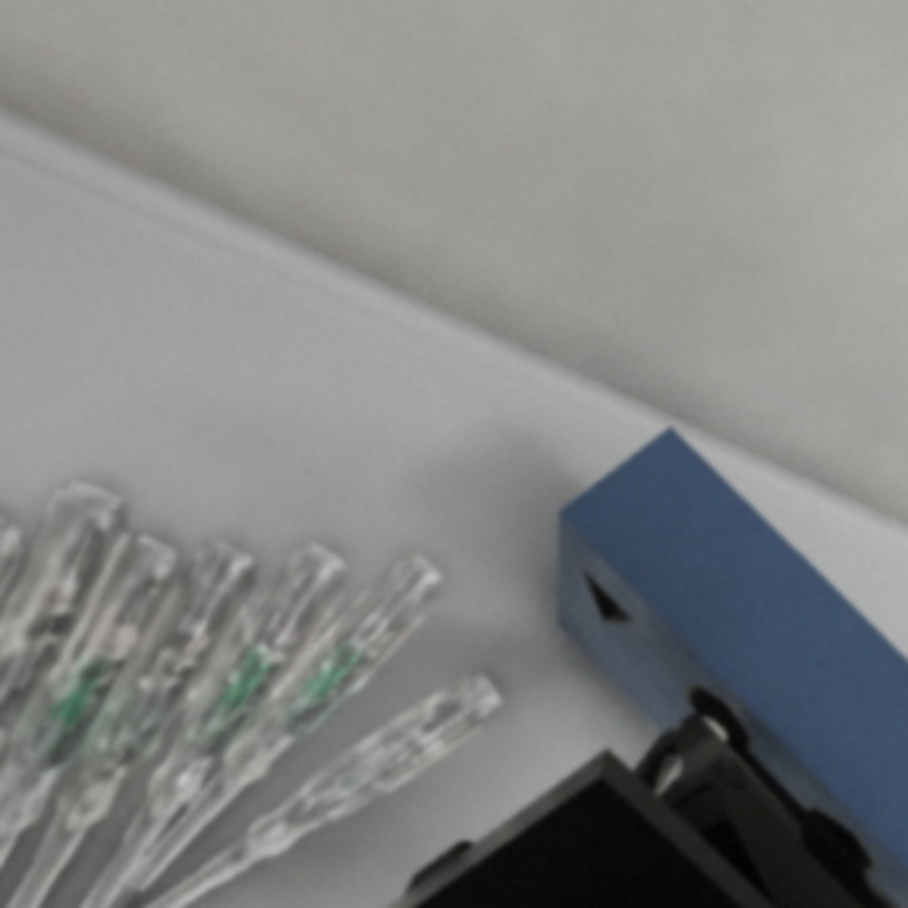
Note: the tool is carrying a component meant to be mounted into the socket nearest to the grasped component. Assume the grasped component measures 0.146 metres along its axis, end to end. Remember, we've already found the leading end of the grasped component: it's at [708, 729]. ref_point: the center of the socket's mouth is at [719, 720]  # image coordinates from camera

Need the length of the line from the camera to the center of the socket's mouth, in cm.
19.8 cm

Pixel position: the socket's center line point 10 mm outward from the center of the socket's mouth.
[695, 743]

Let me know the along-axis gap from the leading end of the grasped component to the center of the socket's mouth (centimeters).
0.55

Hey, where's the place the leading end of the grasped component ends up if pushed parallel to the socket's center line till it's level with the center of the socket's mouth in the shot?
[722, 716]

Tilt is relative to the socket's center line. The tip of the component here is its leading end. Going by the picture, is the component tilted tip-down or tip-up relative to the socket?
tip-up

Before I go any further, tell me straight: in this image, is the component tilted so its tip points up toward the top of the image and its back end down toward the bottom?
Yes

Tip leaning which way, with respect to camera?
Away from the camera.

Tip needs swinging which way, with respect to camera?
Toward the camera.

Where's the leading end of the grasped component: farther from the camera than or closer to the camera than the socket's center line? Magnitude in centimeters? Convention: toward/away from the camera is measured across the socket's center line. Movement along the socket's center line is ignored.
Can't tell exactly from this view: somewhere between 1.00 cm closer and 0.20 cm farther. A closer look or another angle would help.
